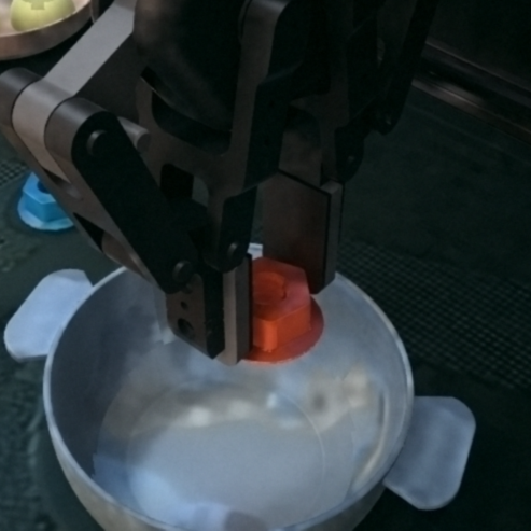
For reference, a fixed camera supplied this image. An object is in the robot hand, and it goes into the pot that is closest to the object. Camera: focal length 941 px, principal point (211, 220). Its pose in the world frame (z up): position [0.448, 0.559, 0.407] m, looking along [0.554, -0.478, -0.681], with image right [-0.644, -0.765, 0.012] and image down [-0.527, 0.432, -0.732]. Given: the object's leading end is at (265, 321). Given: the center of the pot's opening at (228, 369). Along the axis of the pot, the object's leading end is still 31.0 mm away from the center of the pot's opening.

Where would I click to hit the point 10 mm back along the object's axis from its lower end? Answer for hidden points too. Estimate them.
(265, 296)
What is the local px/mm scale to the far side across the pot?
2.5
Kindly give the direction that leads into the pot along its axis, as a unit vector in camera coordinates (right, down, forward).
[-0.01, 0.73, 0.68]
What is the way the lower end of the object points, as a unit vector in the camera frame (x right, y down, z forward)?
[0.02, 0.77, 0.63]
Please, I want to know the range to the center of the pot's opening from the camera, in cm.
29.9 cm
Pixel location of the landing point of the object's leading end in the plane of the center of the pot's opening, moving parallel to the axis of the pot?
(260, 387)
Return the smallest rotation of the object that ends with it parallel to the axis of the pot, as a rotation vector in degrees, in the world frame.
[-1, -4, 0]
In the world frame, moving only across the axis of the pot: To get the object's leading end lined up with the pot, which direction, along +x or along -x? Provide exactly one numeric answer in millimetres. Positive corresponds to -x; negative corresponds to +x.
-11.6
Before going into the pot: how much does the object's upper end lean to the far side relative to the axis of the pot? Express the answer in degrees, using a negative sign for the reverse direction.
4
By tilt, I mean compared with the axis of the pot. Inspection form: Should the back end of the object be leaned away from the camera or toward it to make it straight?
The back end should be leaned 4° toward the camera.
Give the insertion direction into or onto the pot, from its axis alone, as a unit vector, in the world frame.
[0.00, 0.00, -1.00]
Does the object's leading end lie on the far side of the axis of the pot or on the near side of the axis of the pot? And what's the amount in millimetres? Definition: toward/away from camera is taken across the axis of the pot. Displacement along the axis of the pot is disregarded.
near side, 6.3 mm
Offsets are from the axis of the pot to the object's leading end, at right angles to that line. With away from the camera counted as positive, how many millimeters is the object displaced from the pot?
-6.3 mm
